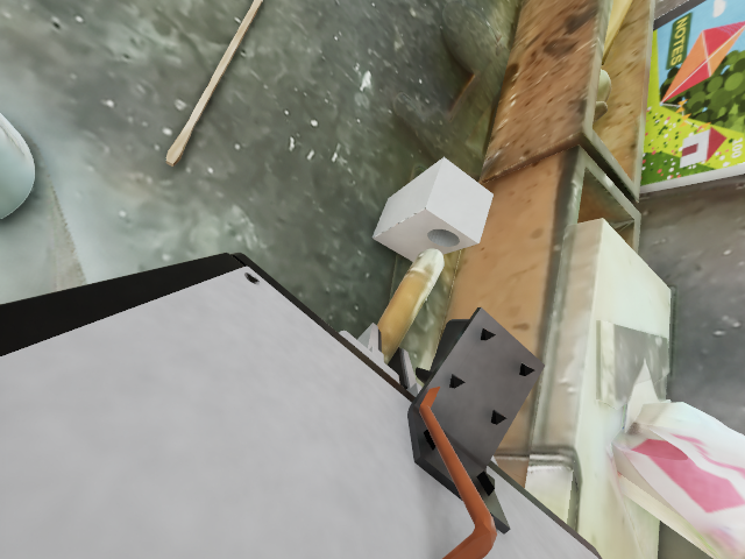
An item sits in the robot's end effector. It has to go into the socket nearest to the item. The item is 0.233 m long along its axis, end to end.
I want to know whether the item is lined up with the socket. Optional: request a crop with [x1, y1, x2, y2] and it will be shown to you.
[350, 210, 540, 400]
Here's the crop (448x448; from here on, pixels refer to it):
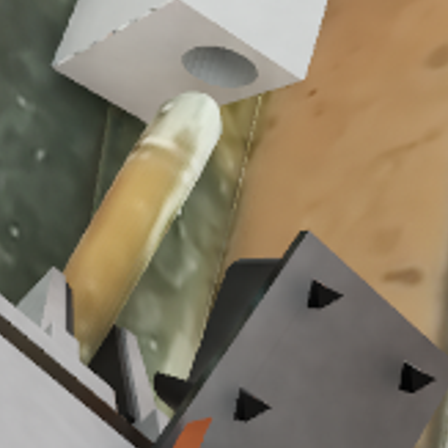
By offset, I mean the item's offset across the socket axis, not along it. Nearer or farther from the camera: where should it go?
farther
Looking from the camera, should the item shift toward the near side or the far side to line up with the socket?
Far side
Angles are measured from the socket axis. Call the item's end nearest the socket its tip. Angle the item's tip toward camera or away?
toward
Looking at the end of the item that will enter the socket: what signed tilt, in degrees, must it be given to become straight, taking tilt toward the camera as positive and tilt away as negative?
2°
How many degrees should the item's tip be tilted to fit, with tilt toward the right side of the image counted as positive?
-10°
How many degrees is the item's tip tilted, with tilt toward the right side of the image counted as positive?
10°
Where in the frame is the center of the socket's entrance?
(219, 67)
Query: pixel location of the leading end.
(200, 102)
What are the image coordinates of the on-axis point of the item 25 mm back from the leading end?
(159, 174)
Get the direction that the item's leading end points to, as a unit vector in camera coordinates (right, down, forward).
[0.50, -0.81, 0.30]
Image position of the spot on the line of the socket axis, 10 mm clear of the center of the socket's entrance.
(209, 96)
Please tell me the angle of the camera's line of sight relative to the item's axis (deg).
63
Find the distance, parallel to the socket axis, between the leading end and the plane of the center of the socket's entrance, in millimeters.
16.7 mm
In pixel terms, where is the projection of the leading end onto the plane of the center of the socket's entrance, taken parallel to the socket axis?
(217, 52)
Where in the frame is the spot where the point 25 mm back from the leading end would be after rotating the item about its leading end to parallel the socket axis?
(173, 182)
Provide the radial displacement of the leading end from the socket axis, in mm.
8.5
